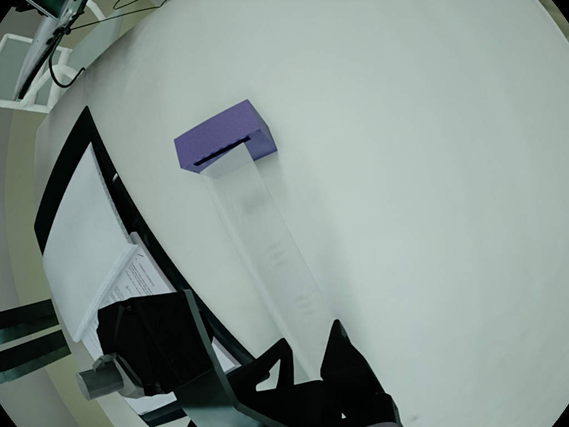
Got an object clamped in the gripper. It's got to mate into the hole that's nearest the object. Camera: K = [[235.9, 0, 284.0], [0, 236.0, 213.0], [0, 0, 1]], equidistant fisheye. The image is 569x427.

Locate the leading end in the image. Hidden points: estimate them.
(220, 158)

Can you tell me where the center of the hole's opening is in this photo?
(221, 151)

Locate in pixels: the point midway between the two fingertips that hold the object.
(312, 334)

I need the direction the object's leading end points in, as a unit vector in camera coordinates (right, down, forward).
[-0.46, -0.89, 0.07]

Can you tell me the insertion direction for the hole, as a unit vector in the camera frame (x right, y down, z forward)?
[-0.35, -0.93, 0.07]

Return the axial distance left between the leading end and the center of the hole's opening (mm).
2.5 mm

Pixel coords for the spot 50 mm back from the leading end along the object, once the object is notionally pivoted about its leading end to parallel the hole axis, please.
(241, 219)

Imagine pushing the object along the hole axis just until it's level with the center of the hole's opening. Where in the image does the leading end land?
(219, 155)

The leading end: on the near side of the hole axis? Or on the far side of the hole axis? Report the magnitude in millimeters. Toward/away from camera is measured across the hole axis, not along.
Far side, 6.0 mm

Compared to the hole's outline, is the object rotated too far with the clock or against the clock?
against

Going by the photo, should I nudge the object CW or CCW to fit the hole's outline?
Nudge it 4° CW.

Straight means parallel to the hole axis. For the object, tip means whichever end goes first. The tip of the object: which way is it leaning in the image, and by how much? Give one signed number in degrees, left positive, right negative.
7°

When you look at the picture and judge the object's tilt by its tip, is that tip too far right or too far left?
The tip is too far left.

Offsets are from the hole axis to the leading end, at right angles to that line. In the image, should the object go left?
No
